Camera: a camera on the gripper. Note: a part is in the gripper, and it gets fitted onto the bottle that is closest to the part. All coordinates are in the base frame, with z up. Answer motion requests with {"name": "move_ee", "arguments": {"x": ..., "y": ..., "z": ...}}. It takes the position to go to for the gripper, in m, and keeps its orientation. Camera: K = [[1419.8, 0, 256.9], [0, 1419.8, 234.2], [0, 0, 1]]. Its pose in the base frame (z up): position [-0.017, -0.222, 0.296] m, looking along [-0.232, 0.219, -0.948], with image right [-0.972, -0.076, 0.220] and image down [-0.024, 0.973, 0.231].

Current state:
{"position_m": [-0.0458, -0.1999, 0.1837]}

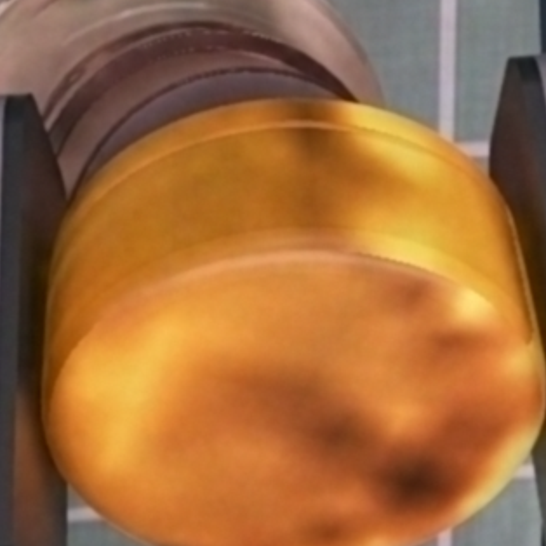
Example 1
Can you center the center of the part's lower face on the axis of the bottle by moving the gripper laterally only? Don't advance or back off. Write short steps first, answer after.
Now at [-0.0458, -0.1999, 0.1837]
Move by [0.0006, 0.0004, 0.0000]
x: -0.0458 + 0.0006 = -0.0452
y: -0.1999 + 0.0004 = -0.1995
z: 0.1837 + 0.0000 = 0.1837
Answer: {"name": "move_ee", "arguments": {"x": -0.0452, "y": -0.1995, "z": 0.1837}}
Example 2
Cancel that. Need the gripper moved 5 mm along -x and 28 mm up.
{"name": "move_ee", "arguments": {"x": -0.0508, "y": -0.1999, "z": 0.2117}}
